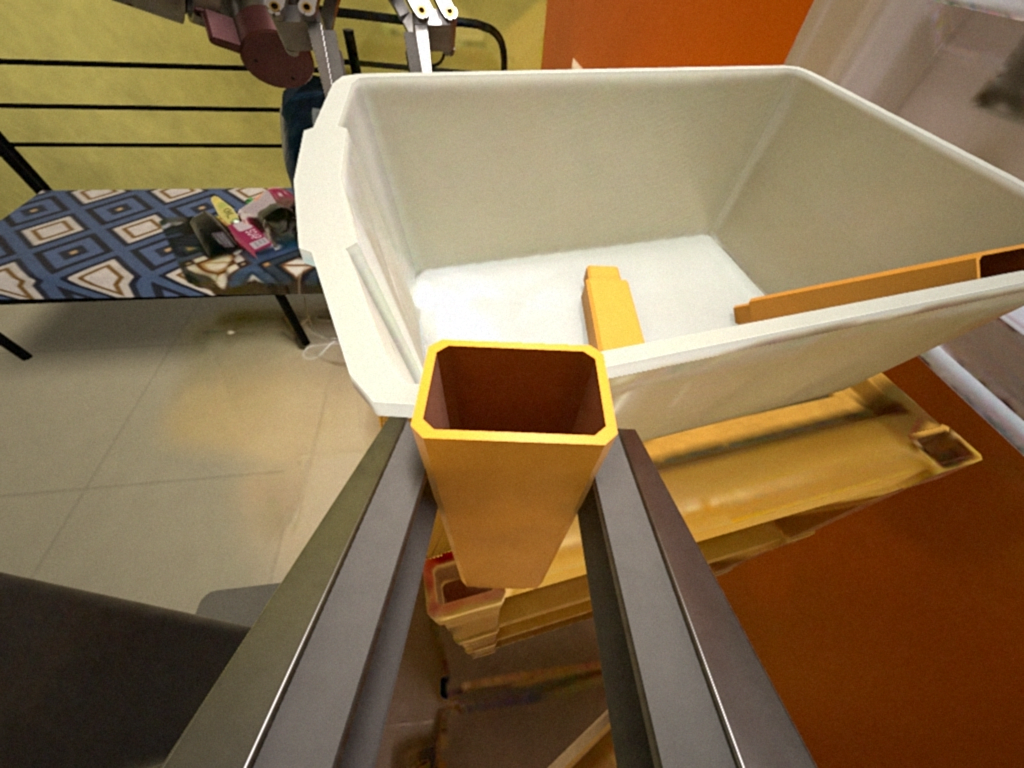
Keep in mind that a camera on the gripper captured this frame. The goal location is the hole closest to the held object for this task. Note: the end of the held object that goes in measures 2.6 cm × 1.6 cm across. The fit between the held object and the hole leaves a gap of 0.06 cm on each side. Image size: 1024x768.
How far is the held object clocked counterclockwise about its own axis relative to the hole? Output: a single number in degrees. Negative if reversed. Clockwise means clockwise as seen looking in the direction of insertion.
-16
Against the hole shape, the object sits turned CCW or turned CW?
CW
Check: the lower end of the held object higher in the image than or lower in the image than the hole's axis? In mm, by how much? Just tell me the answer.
3.4 mm higher
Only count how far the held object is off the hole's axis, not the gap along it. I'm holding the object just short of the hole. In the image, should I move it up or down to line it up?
down
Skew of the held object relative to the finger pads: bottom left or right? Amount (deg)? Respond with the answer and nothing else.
0 degrees
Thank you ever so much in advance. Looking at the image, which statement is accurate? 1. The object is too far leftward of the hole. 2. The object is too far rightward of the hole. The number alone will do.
2
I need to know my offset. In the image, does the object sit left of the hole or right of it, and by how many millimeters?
Right of it, 18.0 mm
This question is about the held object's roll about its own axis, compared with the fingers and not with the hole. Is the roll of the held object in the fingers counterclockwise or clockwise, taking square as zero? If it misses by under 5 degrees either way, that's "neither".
neither
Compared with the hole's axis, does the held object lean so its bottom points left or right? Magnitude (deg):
1 degree right
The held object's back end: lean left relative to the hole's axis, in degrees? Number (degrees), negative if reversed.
+1
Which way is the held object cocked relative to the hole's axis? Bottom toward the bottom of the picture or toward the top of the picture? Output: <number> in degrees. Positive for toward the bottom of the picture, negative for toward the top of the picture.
0
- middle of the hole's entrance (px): [463, 577]
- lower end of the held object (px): [501, 569]
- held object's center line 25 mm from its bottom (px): [502, 555]
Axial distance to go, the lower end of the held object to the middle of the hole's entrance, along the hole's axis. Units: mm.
Can't tell exactly when looking along the axis: roughly 0 to 15 mm. A look from the side would help.
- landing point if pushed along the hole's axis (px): [501, 570]
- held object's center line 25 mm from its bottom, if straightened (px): [503, 555]
